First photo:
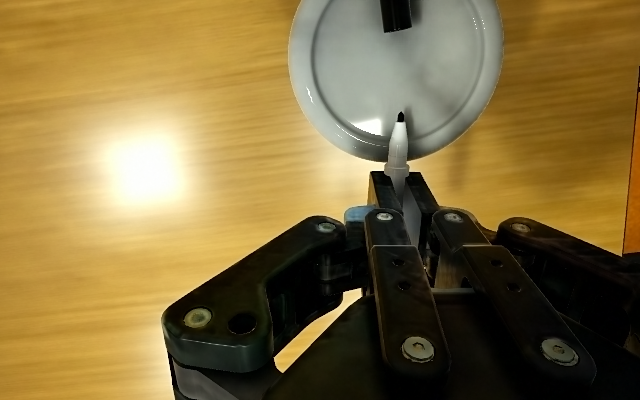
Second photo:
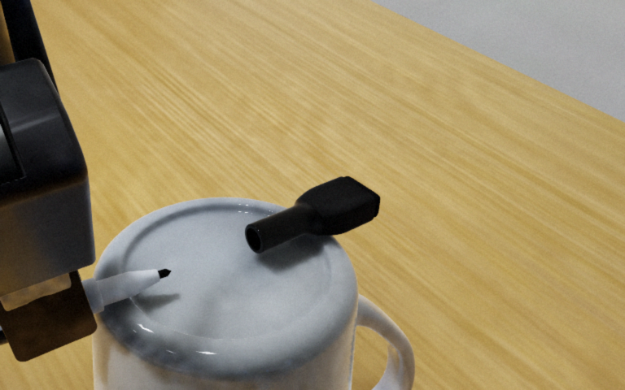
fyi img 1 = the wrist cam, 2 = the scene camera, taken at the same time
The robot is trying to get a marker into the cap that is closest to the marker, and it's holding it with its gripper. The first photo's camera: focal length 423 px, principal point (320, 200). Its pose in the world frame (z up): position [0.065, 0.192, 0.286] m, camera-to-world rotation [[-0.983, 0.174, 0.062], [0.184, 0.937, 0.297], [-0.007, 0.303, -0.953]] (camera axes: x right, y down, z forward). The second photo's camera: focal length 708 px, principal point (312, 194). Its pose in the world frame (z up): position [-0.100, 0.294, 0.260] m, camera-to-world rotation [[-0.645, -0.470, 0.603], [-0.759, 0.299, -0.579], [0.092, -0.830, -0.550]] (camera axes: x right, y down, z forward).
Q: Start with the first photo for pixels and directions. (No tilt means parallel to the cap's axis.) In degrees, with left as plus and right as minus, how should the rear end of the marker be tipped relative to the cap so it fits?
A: -12°
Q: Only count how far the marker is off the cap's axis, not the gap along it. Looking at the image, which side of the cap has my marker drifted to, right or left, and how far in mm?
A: Left, 2.3 mm
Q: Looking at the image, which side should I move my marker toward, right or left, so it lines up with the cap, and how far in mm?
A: Right, 2.3 mm
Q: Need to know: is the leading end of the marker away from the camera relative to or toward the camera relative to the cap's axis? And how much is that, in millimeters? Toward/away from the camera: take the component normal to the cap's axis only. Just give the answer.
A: Away, 0.5 mm
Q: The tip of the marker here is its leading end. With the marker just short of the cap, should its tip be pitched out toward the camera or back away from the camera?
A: Back away from the camera
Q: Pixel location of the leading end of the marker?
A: (401, 110)
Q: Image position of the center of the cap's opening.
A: (397, 30)
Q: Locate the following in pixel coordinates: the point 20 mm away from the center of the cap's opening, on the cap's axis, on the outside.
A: (405, 88)
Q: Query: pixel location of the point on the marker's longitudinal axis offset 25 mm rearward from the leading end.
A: (396, 174)
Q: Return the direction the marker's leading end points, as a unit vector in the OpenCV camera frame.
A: [0.01, -0.93, -0.37]
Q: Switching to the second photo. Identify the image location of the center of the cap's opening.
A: (253, 239)
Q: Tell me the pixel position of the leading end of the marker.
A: (171, 270)
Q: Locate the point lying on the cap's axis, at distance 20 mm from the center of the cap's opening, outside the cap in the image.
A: (198, 262)
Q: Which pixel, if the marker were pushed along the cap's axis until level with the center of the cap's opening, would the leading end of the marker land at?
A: (249, 238)
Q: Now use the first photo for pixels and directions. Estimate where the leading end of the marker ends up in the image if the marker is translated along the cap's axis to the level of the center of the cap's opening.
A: (391, 31)
